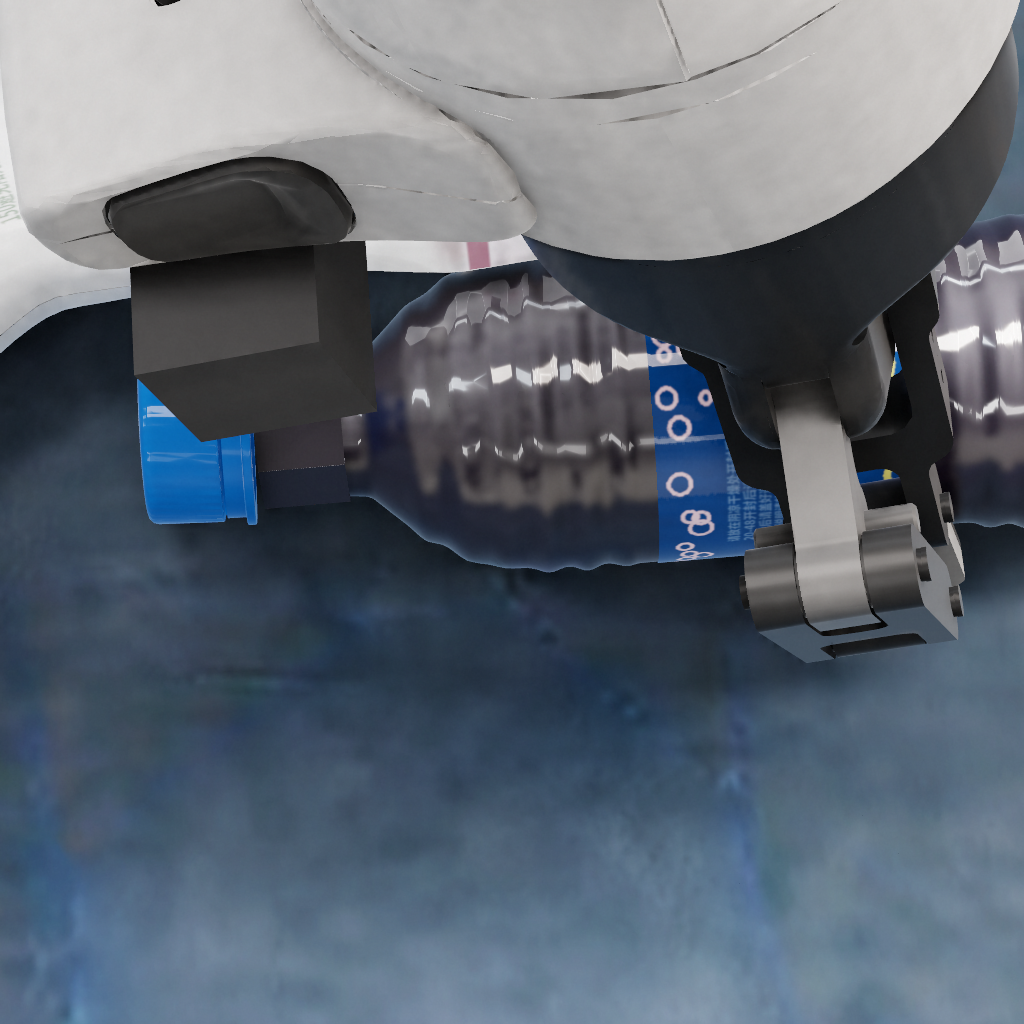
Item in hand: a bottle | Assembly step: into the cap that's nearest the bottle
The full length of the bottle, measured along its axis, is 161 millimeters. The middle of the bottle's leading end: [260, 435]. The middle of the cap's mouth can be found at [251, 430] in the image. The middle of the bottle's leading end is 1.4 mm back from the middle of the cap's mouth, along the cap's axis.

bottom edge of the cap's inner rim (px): [255, 503]
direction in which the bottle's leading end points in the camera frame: [-1.00, 0.09, 0.00]
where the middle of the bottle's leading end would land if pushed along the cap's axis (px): [252, 436]
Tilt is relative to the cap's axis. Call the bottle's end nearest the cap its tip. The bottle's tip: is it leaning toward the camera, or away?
away
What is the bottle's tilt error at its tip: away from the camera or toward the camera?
The tip is off by 3° away from the camera.
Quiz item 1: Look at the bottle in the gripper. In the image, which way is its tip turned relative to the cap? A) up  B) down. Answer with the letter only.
B
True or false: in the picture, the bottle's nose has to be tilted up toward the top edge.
True
